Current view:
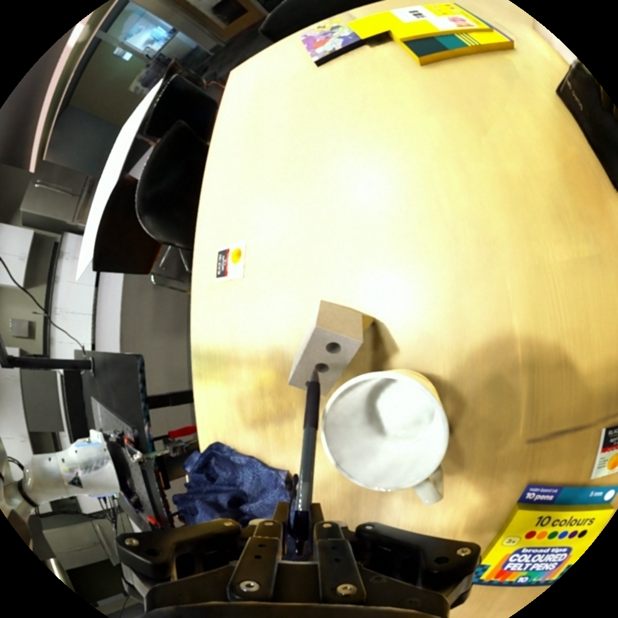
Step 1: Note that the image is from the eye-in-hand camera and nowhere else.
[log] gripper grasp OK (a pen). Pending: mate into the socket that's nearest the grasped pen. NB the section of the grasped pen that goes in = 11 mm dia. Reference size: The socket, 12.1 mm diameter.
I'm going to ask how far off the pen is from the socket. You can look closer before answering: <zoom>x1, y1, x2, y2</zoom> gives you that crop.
<zoom>270, 340, 370, 440</zoom>
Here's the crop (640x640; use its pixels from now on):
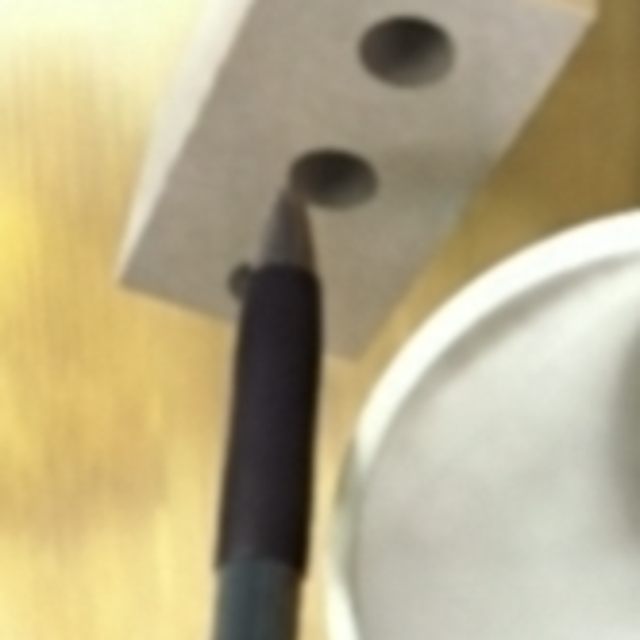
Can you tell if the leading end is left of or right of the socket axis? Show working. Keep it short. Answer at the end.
Leading end at (290, 193), socket at (333, 180)
Gap along the axis ≈ 3.3 mm
Pushed straight in, it lands at (293, 175)
Its miss has a component of 39.5 px left
Scale that way ≈ 7.67 px/mm
Offset = 39.5 / 7.67 = 5.1 mm
Answer: Left
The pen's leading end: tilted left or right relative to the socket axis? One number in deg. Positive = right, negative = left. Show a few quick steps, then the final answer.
Leading end at (290, 193)
50 mm back along its center line: (260, 549)
If it were straight, that would be at (235, 524)
The difference has a component of 28.5 px right
At about 9.11 px/mm, that's 28.5 / 9.11 = 3.1 mm
Its tail end leans asin(3.1 / 50) = 4° that way, so its leading end points left
Answer: -4
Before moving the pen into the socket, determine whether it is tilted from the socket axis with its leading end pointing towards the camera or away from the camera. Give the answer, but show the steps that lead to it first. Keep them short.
Leading end at (290, 193)
50 mm back along its center line: (260, 549)
If it were straight, that would be at (235, 524)
The difference has a component of 24.3 px away from the camera
At about 4.35 px/mm, that's 24.3 / 4.35 = 5.6 mm
Its tail end leans asin(5.6 / 50) = 6° that way, so its leading end points towards the camera
Answer: Towards
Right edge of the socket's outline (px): (379, 186)
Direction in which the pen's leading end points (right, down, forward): [0.08, -0.65, 0.75]
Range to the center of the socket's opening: 21.3 cm
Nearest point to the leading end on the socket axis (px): (330, 198)
